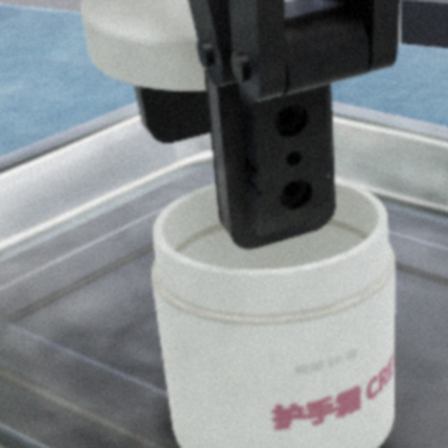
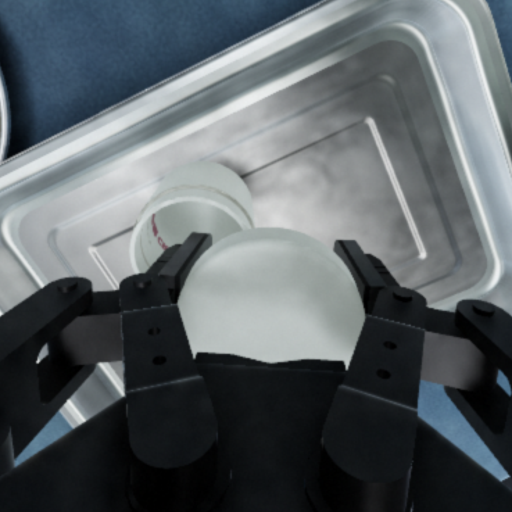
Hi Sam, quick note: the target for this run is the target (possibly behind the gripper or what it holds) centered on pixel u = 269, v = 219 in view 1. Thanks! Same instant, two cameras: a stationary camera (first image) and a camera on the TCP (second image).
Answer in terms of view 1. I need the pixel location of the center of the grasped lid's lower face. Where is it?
(220, 34)

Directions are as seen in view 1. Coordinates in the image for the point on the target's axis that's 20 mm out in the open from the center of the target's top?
(263, 122)

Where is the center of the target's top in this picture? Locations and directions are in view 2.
(192, 254)

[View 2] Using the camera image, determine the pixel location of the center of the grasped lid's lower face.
(270, 310)

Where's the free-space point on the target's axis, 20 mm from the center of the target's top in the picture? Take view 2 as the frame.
(185, 285)

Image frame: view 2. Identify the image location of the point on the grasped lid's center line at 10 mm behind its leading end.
(269, 330)

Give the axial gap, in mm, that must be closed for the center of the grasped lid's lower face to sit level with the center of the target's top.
29.8 mm

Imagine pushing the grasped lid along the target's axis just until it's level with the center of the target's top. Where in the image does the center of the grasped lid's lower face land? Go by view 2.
(265, 260)

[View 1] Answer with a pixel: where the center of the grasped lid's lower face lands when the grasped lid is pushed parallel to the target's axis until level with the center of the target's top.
(231, 171)

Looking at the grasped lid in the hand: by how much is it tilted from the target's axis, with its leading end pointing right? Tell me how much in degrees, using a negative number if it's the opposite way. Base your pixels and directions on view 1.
2

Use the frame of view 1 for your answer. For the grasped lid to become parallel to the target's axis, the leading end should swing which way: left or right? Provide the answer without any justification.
left

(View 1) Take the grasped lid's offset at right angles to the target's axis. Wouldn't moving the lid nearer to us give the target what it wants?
Yes

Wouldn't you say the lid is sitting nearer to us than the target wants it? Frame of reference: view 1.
No

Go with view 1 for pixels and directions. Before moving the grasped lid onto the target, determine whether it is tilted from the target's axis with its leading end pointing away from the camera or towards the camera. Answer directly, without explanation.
away

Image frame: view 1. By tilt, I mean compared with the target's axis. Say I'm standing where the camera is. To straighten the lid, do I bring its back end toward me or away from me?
Away
